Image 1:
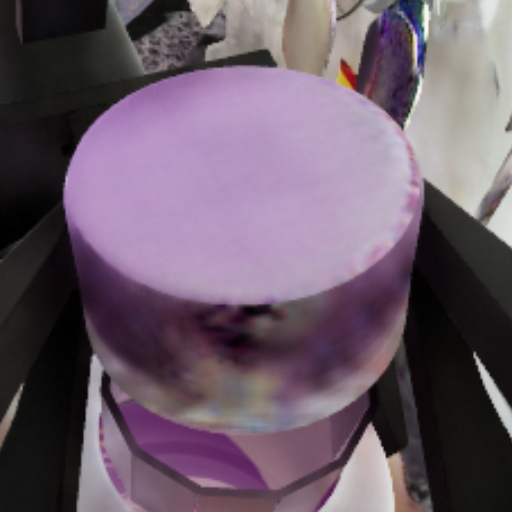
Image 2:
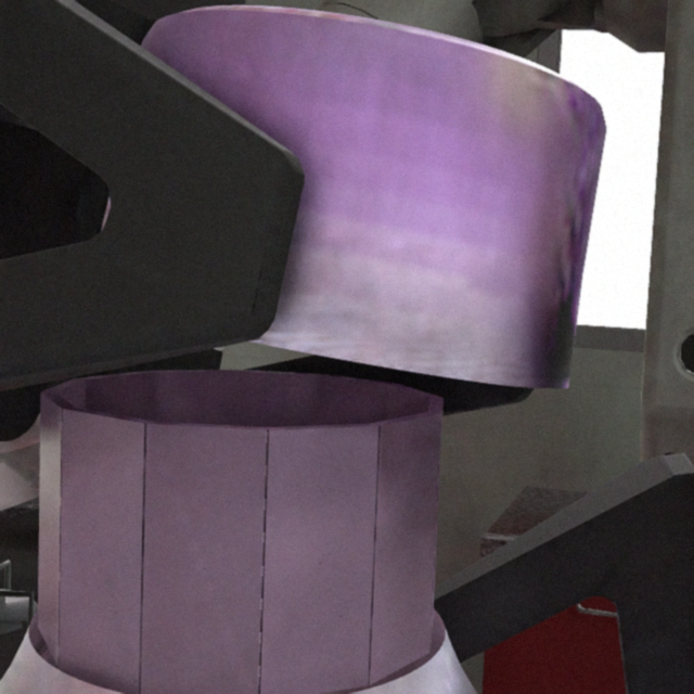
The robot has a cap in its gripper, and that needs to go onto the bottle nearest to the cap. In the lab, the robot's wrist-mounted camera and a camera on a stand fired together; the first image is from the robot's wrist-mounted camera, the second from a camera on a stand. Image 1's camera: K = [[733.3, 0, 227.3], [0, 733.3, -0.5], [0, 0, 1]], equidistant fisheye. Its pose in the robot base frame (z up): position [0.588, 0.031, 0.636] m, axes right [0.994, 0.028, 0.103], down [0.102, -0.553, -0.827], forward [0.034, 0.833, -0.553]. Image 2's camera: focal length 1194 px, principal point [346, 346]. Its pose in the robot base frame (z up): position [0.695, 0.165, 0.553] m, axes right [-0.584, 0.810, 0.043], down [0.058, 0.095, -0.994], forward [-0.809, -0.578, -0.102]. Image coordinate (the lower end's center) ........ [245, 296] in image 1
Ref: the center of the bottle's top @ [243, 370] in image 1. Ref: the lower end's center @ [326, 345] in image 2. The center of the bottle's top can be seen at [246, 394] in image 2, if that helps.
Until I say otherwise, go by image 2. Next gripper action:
Swing the cap's upper end 8.3 degrees to the left and 3.1 degrees toward the viewer, pivoting on its lower end. Shift the cap 8.1 mm to the left and 5.8 mm away from the viewer. Then slide it straight on.
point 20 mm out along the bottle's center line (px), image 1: [261, 302]
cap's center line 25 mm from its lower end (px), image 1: [243, 178]
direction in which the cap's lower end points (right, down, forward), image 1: [0.03, 0.87, 0.48]
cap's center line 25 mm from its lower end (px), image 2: [372, 101]
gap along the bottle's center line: 6.1 mm
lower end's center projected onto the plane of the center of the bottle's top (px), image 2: [324, 405]
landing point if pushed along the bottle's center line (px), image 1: [240, 316]
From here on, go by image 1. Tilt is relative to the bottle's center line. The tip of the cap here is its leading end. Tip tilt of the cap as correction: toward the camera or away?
As correction, the tip should be tilted 3.1° away from the camera.
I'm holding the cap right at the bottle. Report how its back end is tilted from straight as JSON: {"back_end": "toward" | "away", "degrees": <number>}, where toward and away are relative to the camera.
{"back_end": "away", "degrees": 3.1}
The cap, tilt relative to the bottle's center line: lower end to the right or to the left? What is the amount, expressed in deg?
right, 8.3 degrees
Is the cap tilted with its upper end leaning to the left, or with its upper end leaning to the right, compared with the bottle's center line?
left
